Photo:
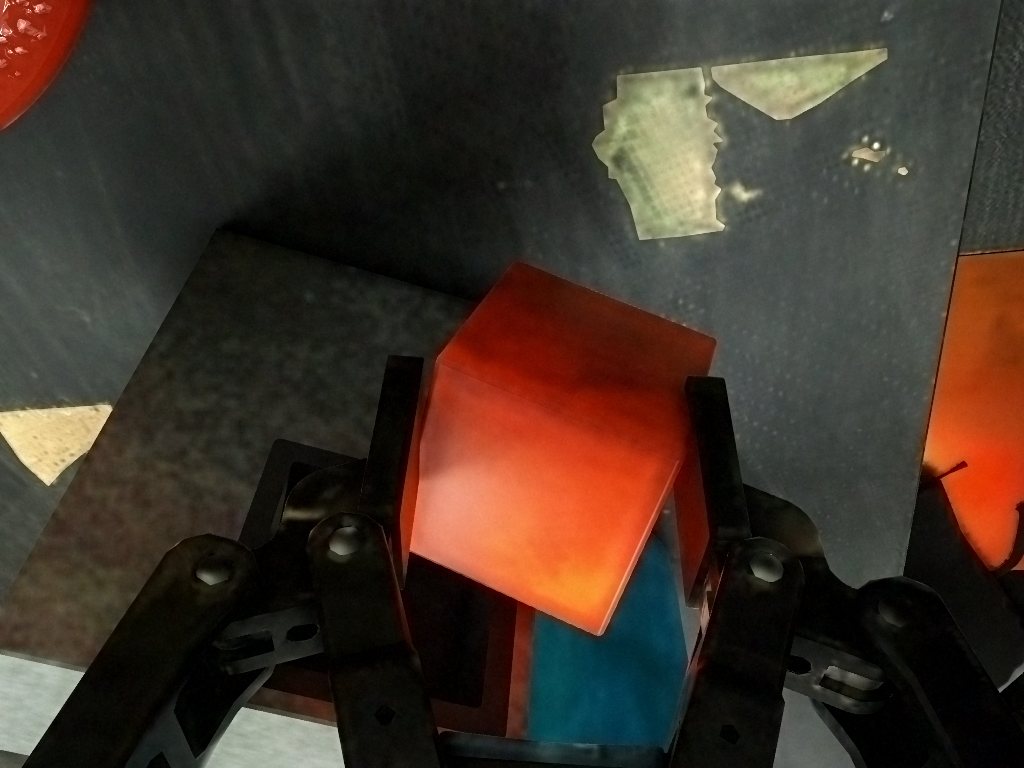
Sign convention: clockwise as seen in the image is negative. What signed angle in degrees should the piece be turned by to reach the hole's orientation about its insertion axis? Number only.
16
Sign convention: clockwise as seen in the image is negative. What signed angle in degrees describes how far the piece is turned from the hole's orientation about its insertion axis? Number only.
-16
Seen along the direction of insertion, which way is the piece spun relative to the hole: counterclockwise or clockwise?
It's spun clockwise.
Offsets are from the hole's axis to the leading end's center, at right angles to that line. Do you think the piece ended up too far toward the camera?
No
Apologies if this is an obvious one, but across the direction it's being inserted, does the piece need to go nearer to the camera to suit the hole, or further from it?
nearer
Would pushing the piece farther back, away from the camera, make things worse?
Yes
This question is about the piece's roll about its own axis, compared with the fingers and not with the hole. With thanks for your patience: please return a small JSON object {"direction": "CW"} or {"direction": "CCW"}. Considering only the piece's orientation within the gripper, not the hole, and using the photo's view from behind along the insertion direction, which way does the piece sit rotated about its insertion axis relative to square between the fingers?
{"direction": "CW"}
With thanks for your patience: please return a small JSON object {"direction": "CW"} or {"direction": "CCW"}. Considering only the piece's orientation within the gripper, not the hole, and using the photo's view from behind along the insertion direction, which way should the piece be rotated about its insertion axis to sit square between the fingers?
{"direction": "CCW"}
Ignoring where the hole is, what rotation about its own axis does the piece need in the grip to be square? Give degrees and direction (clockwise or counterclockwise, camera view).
17° counterclockwise
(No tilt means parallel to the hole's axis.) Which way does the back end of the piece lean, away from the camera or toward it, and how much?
Away from the camera, 7 degrees.
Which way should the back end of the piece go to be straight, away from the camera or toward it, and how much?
Toward the camera, 7 degrees.
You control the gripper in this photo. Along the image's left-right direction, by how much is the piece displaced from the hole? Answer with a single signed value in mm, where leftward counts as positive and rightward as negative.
-24.9 mm
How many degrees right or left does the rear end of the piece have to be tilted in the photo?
4° right.
